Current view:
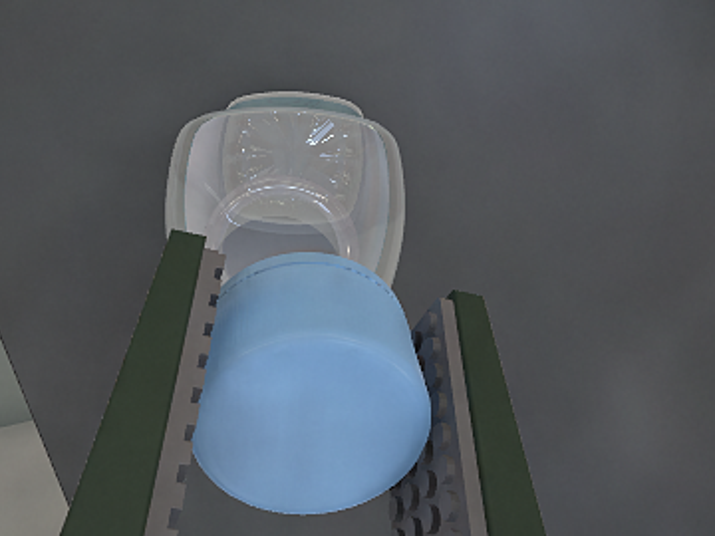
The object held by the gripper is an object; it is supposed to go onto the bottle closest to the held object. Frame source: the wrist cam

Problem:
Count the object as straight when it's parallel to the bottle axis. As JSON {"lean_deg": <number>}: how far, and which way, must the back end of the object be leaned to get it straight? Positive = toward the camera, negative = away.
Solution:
{"lean_deg": 13}
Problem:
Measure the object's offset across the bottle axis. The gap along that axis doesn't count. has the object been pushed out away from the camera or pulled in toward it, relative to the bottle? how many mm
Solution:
pushed out away from the camera, 1.4 mm
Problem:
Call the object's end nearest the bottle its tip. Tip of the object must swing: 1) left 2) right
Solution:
2
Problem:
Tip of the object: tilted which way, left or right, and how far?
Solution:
4° to the left
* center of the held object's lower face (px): (303, 339)
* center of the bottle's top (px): (280, 253)
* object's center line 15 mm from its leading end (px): (309, 412)
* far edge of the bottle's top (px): (275, 327)
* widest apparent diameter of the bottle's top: 158 px
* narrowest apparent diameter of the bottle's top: 148 px
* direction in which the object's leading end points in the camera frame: [-0.05, -0.43, 0.90]
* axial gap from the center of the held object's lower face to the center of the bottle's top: 38.0 mm
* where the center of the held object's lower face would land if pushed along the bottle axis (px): (304, 261)
